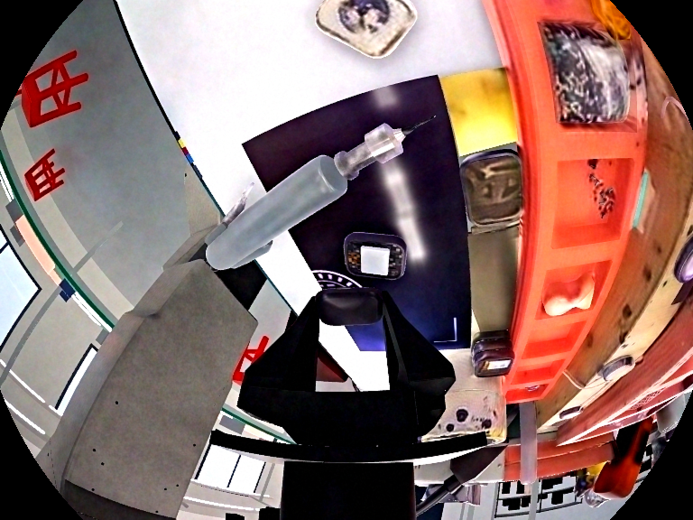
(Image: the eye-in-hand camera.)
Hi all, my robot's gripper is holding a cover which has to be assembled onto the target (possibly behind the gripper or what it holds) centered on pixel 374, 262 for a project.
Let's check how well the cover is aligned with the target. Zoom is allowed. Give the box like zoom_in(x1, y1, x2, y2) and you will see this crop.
zoom_in(300, 200, 440, 340)
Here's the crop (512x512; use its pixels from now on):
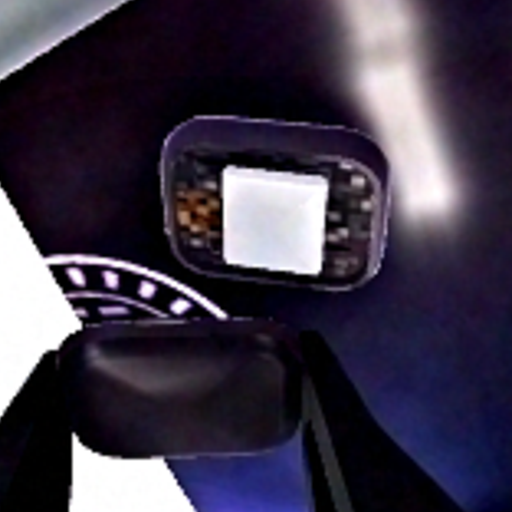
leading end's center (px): [182, 387]
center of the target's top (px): [272, 228]
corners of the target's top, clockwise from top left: [220, 174], [327, 186], [320, 278], [222, 266]
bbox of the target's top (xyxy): [220, 174, 327, 278]
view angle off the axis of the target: 43 deg
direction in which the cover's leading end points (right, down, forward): [0.01, -0.65, 0.76]
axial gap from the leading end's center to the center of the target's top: 35.4 mm
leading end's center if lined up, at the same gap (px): [237, 369]
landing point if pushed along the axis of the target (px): [223, 249]
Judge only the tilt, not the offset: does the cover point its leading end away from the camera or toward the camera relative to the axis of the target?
away
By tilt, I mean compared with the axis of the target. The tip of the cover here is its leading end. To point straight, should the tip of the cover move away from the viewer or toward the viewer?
toward
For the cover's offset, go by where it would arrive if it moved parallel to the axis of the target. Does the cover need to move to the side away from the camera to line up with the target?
No
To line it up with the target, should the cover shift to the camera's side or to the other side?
the camera's side
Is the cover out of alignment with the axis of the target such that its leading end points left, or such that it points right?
left
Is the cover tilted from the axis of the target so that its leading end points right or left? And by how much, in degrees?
left, 13 deg
